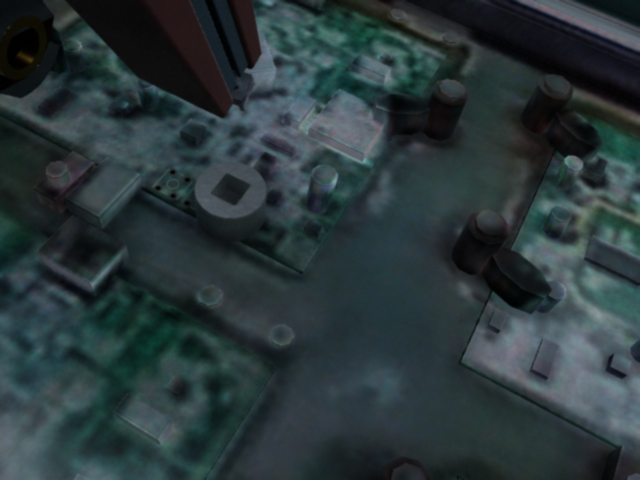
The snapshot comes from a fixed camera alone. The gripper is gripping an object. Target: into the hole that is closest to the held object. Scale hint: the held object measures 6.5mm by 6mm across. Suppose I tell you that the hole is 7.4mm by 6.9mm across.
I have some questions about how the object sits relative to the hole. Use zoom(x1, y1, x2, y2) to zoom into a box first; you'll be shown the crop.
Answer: zoom(130, 10, 360, 240)
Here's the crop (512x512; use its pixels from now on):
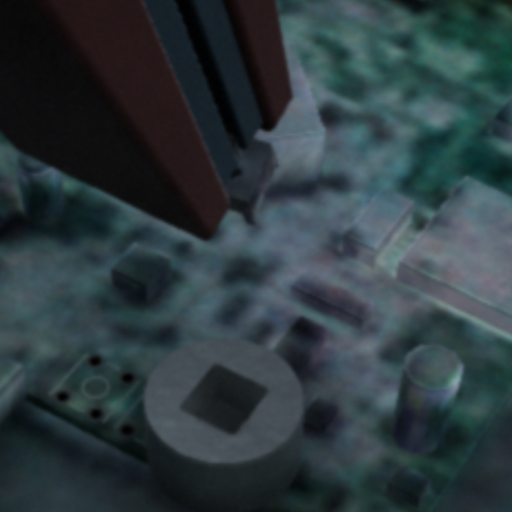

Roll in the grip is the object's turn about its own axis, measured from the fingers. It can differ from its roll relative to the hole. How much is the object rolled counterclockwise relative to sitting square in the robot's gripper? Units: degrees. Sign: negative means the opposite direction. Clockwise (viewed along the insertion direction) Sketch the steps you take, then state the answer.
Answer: Across its lower end, its midline runs from (228, 217) to (253, 157)
Square in the fingers, that would run from (224, 216) to (257, 158)
So it's rolled about 8° counterclockwise
Final answer: 8

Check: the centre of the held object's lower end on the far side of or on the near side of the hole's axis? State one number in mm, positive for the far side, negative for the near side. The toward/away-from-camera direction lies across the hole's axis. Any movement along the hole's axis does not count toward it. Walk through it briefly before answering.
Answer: Lower end at (241, 187), hole at (224, 398)
Gap along the axis ≈ 24.8 mm
Pushed straight in, it lands at (240, 354)
Its miss has a component of 44.9 px to the far side
Scale that way ≈ 7.29 px/mm
Offset = 44.9 / 7.29 = 6.2 mm
Final answer: 6.2

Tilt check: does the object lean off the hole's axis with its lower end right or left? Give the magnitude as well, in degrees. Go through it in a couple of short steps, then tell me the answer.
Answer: Lower end at (241, 187)
10 mm back along its center line: (217, 137)
If it were straight, that would be at (241, 105)
The difference has a component of 24.6 px left
At about 11.39 px/mm, that's 24.6 / 11.39 = 2.2 mm
Its rear end leans asin(2.2 / 10) = 13° that way, so its lower end points right
Final answer: Right, 13°

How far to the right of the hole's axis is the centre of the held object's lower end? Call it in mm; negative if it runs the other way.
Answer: 1.8

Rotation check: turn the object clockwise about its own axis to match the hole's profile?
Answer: Yes

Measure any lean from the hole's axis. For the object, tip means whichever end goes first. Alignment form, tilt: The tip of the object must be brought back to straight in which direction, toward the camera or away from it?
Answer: The tip must be brought back 20° toward the camera.

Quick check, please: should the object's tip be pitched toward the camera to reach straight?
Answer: Yes
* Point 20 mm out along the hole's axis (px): (222, 270)
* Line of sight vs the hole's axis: 38°
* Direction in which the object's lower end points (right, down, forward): [0.09, 0.22, 0.97]
